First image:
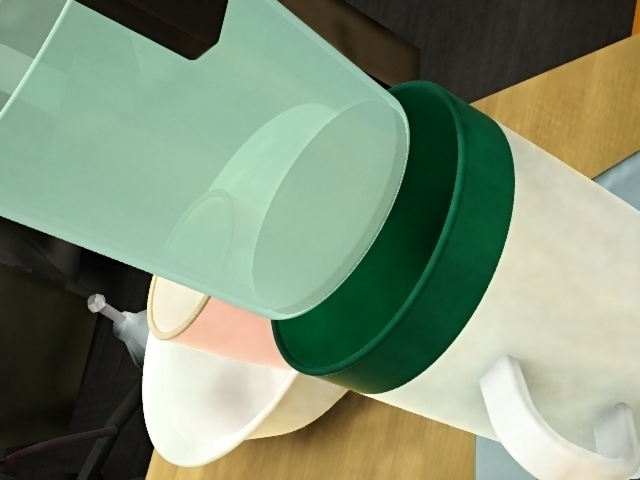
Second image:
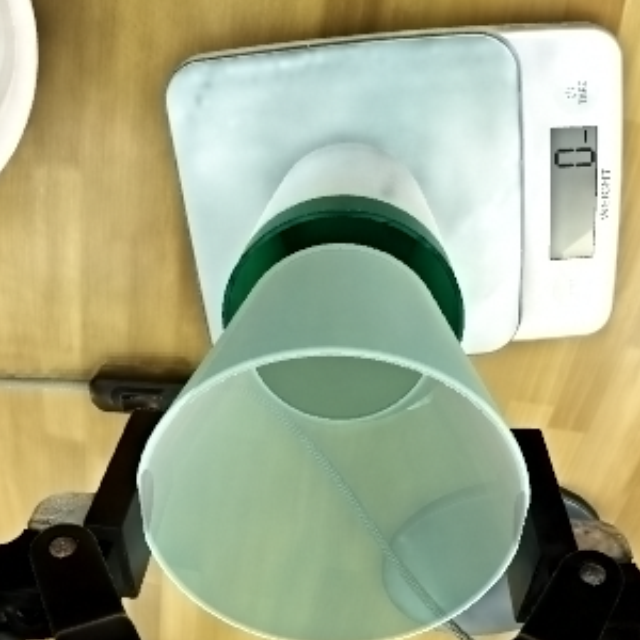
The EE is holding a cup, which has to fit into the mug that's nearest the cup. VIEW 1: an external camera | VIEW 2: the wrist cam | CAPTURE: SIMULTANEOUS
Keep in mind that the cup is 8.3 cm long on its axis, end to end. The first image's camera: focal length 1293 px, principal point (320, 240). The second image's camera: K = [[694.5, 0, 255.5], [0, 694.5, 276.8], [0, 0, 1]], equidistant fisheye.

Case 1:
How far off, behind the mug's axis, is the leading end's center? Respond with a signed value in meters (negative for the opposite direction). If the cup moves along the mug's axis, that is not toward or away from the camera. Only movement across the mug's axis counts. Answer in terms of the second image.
-0.0010
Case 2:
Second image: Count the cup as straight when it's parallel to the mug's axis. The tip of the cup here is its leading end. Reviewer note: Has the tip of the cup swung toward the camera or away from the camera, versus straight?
The tip has swung 4° away from the camera.
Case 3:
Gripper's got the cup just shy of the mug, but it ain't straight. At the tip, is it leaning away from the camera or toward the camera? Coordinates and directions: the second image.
Away
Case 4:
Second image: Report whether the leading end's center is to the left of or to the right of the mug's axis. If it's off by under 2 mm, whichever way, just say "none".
none
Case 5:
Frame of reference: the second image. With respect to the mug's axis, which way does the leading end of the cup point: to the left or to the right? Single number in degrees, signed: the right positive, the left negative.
-1
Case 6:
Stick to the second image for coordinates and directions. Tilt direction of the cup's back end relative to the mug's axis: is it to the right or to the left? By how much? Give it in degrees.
right, 1 degree
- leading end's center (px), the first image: (330, 207)
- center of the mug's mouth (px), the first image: (358, 224)
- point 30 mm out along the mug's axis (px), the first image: (251, 173)
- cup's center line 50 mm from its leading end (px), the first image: (148, 102)
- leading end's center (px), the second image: (340, 336)
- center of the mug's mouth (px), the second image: (342, 326)
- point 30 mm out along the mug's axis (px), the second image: (338, 381)
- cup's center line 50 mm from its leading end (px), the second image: (335, 432)
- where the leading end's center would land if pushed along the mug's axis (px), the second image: (341, 323)
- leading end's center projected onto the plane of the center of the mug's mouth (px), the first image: (357, 220)
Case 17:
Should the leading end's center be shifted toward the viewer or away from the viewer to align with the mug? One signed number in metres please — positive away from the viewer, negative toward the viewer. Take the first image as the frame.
-0.0008
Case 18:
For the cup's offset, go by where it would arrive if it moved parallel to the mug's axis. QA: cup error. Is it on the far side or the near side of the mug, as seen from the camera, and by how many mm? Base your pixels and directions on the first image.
Far side, 0.8 mm
